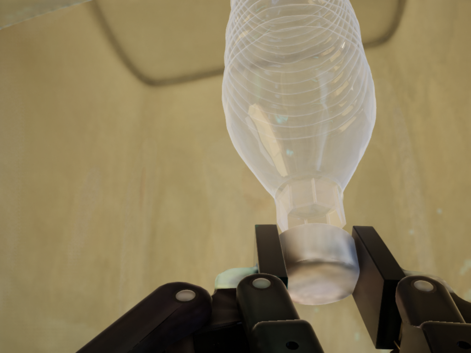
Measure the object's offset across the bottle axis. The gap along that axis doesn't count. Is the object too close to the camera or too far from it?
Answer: Too far

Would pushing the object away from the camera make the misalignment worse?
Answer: Yes

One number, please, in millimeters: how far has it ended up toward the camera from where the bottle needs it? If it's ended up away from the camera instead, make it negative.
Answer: -4.4 mm
